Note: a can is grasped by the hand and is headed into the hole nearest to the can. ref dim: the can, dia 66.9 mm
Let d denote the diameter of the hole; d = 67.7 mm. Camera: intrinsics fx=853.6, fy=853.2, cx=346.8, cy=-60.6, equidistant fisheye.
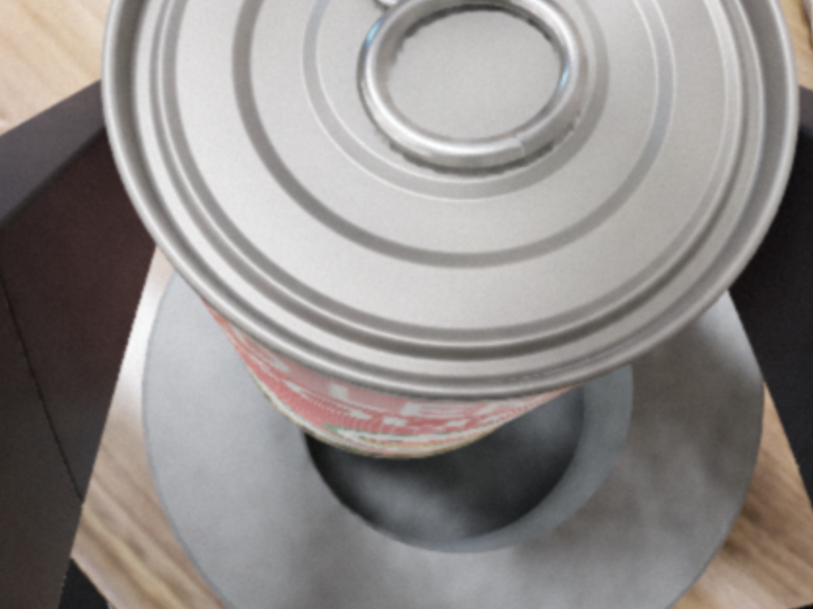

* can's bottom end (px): (399, 292)
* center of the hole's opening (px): (468, 387)
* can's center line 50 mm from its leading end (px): (419, 211)
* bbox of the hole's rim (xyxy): [294, 229, 632, 552]
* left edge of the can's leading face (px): (229, 290)
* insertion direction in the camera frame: [-0.01, 0.59, 0.81]
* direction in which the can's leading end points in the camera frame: [0.00, 0.61, 0.80]
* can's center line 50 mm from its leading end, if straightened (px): (422, 218)
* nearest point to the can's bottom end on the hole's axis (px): (470, 385)

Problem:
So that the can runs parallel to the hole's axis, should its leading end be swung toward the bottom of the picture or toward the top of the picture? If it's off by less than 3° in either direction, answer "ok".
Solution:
ok

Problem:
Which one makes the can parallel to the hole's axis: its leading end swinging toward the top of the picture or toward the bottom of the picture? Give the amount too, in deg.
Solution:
up, 1°

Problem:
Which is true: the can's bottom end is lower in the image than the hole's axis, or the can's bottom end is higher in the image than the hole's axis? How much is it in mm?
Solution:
higher, 19.4 mm

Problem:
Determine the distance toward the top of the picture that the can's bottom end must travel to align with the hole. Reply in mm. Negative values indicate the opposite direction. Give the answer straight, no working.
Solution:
-19.4

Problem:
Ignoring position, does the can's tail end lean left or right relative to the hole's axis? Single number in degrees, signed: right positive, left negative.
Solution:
0
